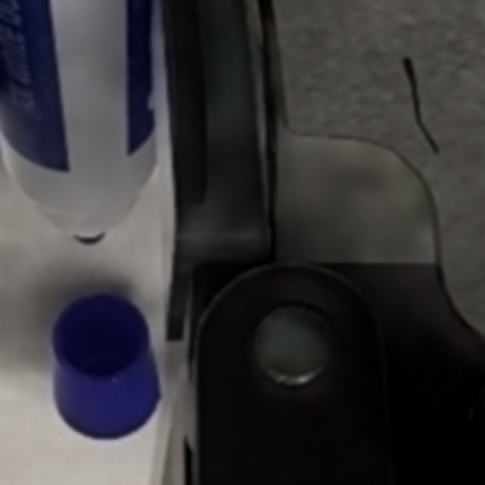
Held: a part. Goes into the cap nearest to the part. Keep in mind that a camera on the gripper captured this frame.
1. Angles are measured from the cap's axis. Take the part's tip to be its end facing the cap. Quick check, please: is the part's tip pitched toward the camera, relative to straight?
No
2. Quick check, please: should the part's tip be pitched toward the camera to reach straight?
Yes
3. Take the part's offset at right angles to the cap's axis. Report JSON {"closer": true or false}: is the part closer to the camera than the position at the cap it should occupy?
{"closer": true}
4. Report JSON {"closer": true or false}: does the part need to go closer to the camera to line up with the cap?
{"closer": false}
